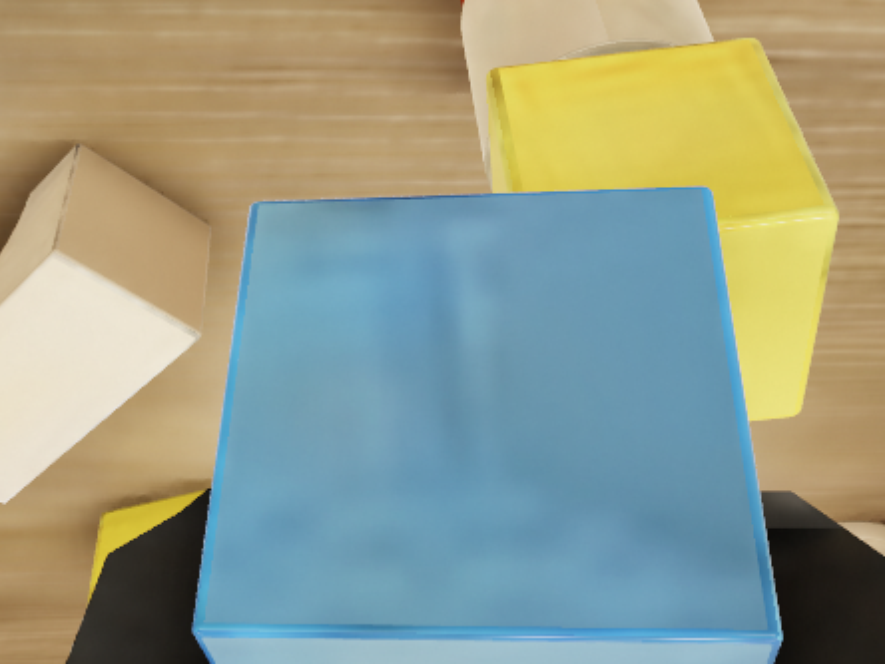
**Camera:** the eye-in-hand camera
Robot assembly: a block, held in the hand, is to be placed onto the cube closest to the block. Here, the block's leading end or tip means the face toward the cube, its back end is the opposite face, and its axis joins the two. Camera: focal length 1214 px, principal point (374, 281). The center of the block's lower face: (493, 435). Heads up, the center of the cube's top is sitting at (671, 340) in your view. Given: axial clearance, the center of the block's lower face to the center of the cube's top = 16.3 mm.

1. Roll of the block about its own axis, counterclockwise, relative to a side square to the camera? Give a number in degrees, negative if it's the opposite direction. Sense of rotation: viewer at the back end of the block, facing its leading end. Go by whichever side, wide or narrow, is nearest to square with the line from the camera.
2

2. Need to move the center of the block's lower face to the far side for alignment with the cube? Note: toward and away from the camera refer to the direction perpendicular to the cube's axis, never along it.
Yes

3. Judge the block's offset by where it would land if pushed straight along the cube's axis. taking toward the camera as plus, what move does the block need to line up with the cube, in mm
-11 mm

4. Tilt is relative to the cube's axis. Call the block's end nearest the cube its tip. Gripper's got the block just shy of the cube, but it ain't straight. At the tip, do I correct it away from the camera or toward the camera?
Away

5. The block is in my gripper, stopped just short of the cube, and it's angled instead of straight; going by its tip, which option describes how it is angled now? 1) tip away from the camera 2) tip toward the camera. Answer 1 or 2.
2

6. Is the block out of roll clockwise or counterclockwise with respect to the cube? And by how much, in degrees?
Clockwise, 1 deg

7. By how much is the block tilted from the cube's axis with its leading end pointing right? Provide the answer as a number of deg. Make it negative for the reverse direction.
8

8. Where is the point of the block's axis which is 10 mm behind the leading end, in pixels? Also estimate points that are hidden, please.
(493, 544)

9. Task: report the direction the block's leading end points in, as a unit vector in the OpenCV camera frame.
[0.06, -0.79, 0.62]

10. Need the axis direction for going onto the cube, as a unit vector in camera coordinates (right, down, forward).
[-0.04, -0.69, 0.72]

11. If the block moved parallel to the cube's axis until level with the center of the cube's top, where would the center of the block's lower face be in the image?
(474, 300)

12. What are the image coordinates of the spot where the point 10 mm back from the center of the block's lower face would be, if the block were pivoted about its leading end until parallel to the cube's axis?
(507, 535)
